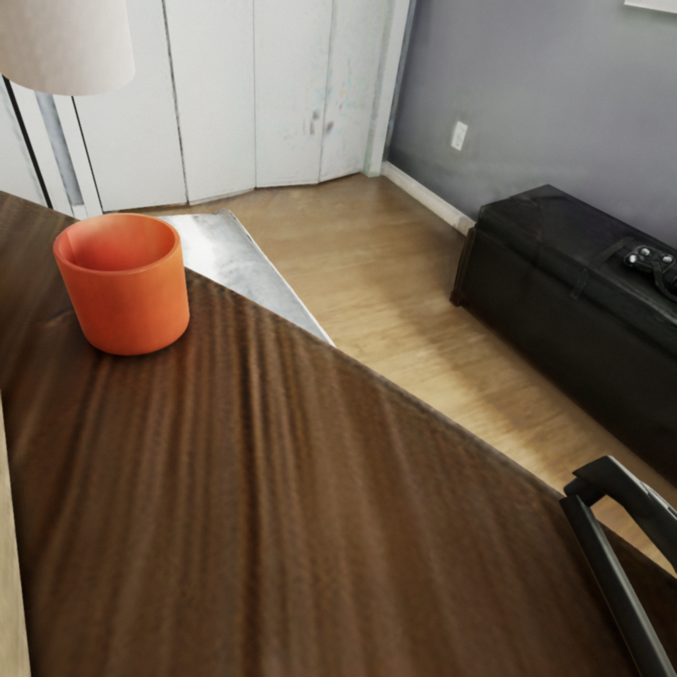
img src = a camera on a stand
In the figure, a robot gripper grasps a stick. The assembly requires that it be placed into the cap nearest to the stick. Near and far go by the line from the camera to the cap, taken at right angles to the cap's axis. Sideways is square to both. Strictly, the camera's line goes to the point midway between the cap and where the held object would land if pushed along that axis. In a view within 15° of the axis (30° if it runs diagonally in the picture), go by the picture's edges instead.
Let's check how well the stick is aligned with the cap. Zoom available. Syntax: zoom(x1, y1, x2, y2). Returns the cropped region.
zoom(0, 0, 360, 360)
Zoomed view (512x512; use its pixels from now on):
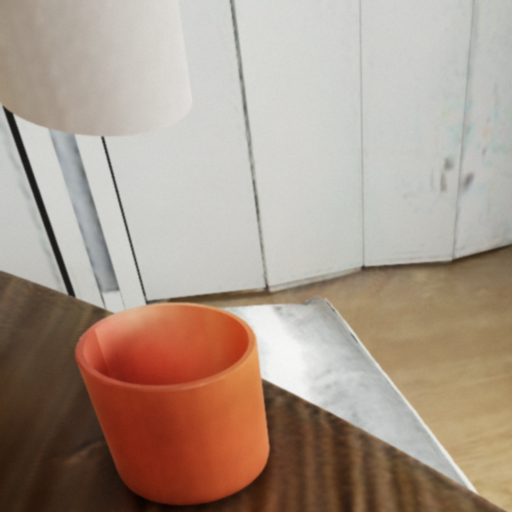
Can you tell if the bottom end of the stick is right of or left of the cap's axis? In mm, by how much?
1 mm left
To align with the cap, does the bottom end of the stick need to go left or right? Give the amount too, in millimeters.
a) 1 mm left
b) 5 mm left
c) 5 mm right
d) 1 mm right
d
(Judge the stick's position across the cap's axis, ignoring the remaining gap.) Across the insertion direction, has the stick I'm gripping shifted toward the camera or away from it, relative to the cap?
It has shifted away from the camera.
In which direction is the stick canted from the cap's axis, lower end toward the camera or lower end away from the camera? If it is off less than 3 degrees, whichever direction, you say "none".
Away
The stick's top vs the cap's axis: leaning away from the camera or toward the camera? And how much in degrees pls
11 degrees toward
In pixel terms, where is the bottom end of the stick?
(97, 91)
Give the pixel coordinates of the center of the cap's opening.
(169, 341)
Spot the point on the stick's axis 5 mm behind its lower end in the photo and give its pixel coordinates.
(87, 50)
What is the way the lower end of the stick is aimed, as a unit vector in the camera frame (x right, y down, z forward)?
[-0.21, 0.58, 0.78]
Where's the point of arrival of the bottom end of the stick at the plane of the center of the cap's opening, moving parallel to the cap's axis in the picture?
(151, 308)
